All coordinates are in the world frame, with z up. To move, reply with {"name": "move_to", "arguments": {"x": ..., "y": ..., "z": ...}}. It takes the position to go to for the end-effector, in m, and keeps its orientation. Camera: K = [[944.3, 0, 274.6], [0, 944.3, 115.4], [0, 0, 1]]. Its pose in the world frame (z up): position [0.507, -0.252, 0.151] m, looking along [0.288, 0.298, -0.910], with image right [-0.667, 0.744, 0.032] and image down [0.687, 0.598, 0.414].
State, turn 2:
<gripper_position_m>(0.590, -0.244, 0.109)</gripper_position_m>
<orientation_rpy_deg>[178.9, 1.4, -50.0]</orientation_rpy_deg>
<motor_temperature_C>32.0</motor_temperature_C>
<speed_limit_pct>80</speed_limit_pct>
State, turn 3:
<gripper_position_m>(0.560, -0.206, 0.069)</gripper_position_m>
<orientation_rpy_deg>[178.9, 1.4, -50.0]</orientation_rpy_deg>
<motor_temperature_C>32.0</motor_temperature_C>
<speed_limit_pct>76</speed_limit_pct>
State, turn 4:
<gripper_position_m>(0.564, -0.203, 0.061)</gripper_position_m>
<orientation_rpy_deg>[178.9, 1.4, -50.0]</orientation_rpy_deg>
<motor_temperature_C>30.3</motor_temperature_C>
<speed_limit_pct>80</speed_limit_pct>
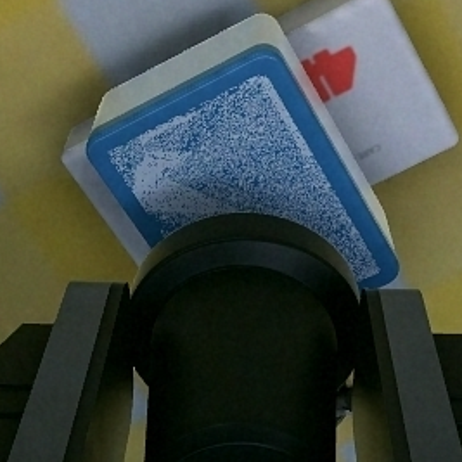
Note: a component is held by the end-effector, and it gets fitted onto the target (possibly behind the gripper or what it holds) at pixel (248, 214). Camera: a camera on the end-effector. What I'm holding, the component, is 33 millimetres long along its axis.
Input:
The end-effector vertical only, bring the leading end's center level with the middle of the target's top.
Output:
{"name": "move_to", "arguments": {"x": 0.564, "y": -0.203, "z": 0.048}}
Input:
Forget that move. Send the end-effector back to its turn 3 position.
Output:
{"name": "move_to", "arguments": {"x": 0.560, "y": -0.206, "z": 0.069}}
